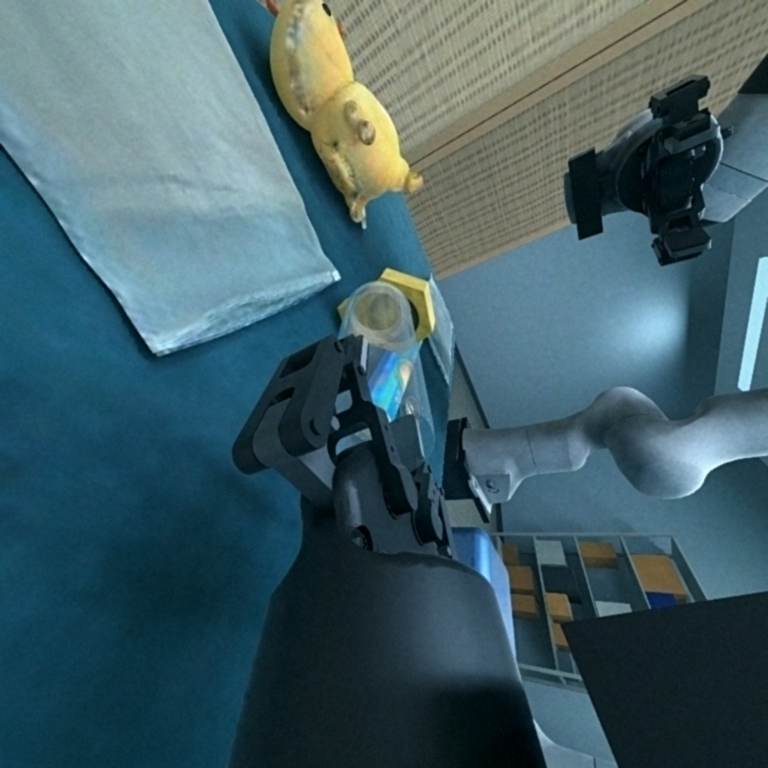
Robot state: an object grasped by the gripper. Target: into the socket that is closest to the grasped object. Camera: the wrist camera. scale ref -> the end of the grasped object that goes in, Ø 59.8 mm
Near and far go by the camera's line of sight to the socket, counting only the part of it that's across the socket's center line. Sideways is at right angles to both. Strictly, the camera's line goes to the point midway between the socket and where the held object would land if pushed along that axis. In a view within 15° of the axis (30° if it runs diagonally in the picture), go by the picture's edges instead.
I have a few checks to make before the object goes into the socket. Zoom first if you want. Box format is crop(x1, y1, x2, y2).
crop(250, 210, 480, 440)
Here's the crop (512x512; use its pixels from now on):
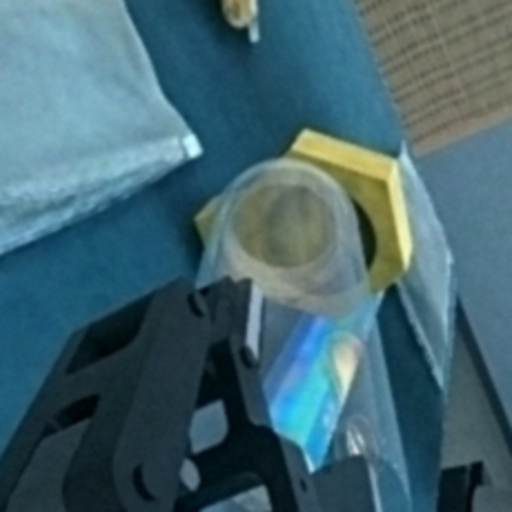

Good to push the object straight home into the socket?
No. Swing the object's rear end 12° to the left and 7° further from the camera, pivoting on its leading end. Shift the object 19.6 mm to the right and 6.8 mm further from the camera. Then slide it straight in.
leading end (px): [285, 217]
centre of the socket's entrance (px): [316, 242]
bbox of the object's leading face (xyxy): [225, 156, 344, 271]
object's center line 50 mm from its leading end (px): [283, 263]
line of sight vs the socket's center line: 28°
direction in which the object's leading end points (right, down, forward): [-0.01, -0.61, 0.79]
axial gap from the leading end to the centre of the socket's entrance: 6.8 mm
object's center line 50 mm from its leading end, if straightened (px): [255, 263]
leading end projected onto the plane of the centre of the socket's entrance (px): [288, 212]
